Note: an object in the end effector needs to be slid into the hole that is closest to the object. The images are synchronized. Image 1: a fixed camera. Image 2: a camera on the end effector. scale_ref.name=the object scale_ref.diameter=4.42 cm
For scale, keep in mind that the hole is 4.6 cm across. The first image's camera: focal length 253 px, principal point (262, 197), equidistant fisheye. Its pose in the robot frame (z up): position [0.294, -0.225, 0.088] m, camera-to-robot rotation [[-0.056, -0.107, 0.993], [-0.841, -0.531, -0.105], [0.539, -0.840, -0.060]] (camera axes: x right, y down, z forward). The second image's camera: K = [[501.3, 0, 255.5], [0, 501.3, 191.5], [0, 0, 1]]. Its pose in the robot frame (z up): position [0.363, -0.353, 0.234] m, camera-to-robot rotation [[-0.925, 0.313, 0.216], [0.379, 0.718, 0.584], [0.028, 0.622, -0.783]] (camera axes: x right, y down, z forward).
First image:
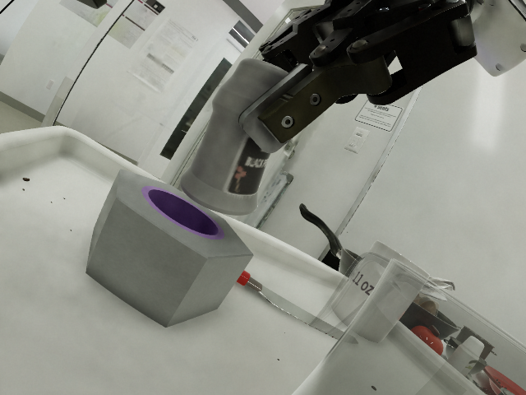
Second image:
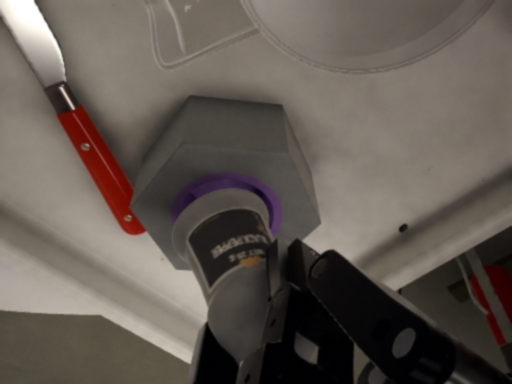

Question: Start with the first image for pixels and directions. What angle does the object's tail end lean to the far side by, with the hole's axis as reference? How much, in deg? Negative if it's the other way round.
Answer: -16
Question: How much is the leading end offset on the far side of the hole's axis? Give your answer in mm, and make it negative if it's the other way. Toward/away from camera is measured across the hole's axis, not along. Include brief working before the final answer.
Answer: The first image: leading end at (218, 193), hole at (183, 211)
The second image: leading end at (220, 226), hole at (227, 216)
Let g be the gap along the axis, d the offset away from the first image's camera, and s the offset to the right in the first image
s ≈ 11.4 mm
In the first image it looks 18.0 mm out along the axis: 0.96 g + 0.27 d - 0.01 s = 18.0
In the second image it looks -2.9 mm across the axis (right is positive): -0.86 d - 0.51 s = -2.9
Solving: g = 19.8 mm, d = -3.4 mm
Final answer: -3.4
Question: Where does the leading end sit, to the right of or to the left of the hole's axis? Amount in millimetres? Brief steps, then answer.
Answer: Leading end at (218, 193), hole at (183, 211)
Gap along the axis ≈ 19.8 mm
Pushed straight in, it lands at (200, 223)
Its miss has a component of 20.2 px right
Scale that way ≈ 1.77 px/mm
Offset = 20.2 / 1.77 = 11.4 mm
Final answer: right, 11.4 mm
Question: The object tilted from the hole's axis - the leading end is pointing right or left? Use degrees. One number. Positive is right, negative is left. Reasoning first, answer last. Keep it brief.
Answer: Leading end at (218, 193)
50 mm back along its center line: (253, 105)
If it were straight, that would be at (268, 115)
The difference has a component of 18.4 px left
At about 1.93 px/mm, that's 18.4 / 1.93 = 9.5 mm
Its tail end leans asin(9.5 / 50) = 11° that way, so its leading end points right
Final answer: 11
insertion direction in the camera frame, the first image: [-0.54, 0.84, 0.06]
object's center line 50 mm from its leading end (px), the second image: (261, 315)
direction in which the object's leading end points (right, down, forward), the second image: [-0.35, -0.61, 0.70]
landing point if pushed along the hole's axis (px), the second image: (221, 198)
